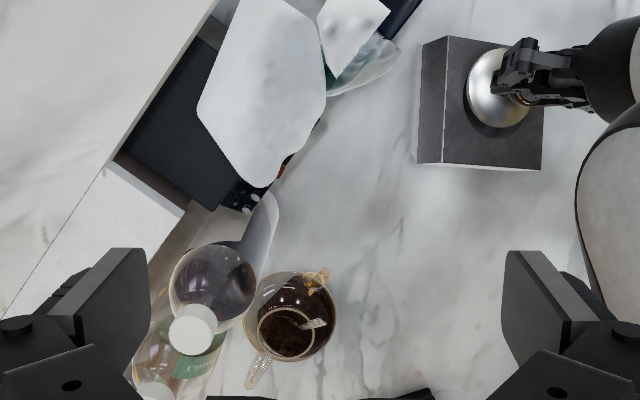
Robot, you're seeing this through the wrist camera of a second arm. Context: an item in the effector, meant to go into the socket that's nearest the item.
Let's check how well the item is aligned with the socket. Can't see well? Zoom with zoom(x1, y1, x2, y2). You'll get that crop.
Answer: zoom(380, 0, 570, 190)
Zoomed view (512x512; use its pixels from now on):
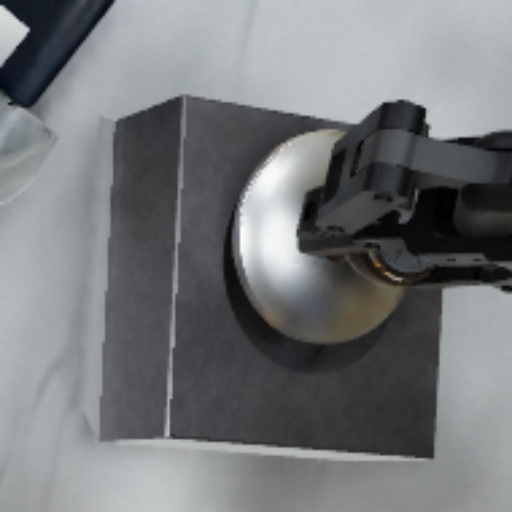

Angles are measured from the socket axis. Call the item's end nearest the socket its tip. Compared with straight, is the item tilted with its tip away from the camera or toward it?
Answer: It's tilted with its tip away from the camera.

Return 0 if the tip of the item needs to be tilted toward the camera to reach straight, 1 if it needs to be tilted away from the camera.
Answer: 0

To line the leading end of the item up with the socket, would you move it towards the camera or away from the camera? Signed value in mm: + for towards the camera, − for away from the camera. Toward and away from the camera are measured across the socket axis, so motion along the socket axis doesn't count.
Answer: -0.8

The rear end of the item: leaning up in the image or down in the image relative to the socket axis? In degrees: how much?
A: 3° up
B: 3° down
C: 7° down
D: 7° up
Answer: B

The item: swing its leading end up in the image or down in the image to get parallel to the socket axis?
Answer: Down

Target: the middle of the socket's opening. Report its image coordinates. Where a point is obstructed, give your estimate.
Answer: [313, 265]

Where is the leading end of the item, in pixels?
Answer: [325, 238]

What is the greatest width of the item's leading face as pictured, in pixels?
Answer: 212

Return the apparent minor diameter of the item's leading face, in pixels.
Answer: 181

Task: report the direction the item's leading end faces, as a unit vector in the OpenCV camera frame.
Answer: [-0.30, -0.11, 0.95]

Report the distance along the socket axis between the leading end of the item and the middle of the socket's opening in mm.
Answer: 9.3 mm

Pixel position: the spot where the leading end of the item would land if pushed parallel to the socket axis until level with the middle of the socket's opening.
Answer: [307, 242]

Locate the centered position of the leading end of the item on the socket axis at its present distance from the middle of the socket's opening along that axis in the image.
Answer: [331, 262]

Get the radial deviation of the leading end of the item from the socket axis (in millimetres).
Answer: 8.5
